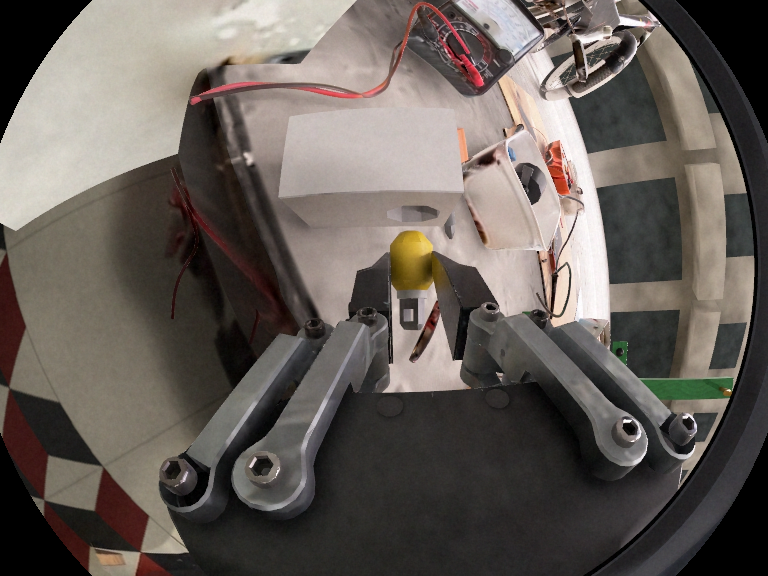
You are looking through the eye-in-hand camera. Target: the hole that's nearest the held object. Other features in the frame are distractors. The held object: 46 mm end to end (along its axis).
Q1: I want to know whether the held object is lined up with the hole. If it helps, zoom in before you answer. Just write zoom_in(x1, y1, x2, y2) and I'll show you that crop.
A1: zoom_in(290, 190, 490, 390)
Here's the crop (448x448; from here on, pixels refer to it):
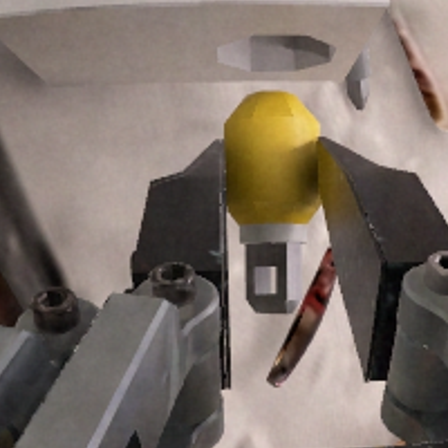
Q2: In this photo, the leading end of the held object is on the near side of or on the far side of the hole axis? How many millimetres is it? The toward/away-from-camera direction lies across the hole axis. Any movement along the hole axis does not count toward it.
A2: Far side, 1.5 mm
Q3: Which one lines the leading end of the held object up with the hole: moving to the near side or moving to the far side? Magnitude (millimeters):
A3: Near side, 1.5 mm
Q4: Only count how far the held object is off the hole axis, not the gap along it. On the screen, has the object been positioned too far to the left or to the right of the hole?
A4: It has been positioned too far to the left.
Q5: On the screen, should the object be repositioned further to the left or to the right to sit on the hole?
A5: It should be repositioned further to the right.
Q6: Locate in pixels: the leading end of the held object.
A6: [269, 96]
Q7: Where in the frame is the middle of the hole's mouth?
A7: [276, 54]
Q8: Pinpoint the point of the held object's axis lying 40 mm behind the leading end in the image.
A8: [273, 282]
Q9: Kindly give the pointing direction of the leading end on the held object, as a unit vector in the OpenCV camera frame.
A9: [-0.01, -1.00, 0.07]
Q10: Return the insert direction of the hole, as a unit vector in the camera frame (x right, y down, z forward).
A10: [-0.01, -1.00, 0.06]
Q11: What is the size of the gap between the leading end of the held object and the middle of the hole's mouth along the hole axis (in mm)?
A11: 9.0 mm
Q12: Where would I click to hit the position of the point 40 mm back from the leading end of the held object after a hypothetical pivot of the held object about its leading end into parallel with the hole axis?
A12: [272, 282]
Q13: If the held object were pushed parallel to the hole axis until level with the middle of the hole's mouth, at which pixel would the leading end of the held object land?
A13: [268, 57]
